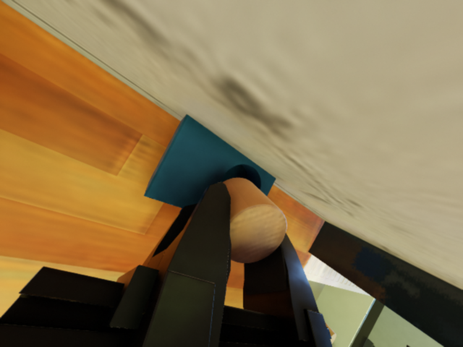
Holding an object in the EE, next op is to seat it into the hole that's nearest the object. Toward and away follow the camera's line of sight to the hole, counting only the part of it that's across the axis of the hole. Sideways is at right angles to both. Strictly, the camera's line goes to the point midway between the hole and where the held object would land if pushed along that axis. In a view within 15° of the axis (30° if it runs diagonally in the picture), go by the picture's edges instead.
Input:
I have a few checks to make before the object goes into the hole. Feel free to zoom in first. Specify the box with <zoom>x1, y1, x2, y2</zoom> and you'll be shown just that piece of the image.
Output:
<zoom>160, 130, 300, 270</zoom>
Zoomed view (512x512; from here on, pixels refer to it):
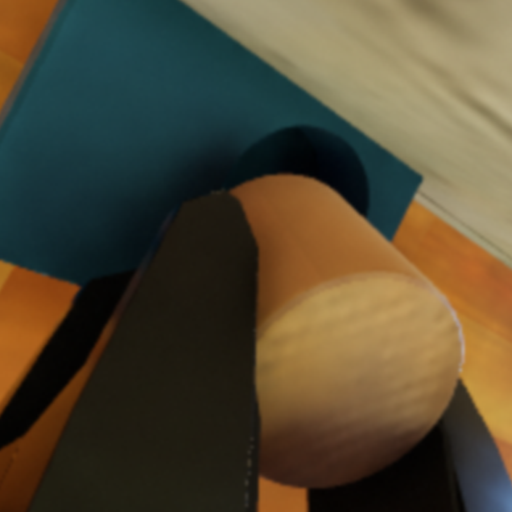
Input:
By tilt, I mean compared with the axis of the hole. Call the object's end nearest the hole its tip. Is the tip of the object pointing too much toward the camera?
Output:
No
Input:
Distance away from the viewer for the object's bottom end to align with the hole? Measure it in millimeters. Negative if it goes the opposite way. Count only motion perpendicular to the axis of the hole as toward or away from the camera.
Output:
+2
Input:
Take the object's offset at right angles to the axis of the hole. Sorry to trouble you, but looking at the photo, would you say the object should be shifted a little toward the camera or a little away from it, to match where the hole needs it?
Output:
away
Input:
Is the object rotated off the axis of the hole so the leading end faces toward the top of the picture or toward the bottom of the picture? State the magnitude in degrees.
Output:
Up, 10 degrees
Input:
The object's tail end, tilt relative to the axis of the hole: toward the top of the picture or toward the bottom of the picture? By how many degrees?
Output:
Down, 10 degrees
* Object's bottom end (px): [273, 258]
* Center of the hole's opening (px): [297, 211]
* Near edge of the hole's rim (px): [234, 163]
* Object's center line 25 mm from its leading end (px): [336, 364]
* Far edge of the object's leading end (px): [333, 300]
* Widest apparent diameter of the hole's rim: 174 px
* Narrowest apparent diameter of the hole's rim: 145 px
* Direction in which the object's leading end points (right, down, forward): [-0.27, -0.32, 0.91]
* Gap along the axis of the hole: 5 mm
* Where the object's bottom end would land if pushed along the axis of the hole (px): [259, 246]
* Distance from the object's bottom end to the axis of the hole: 9 mm
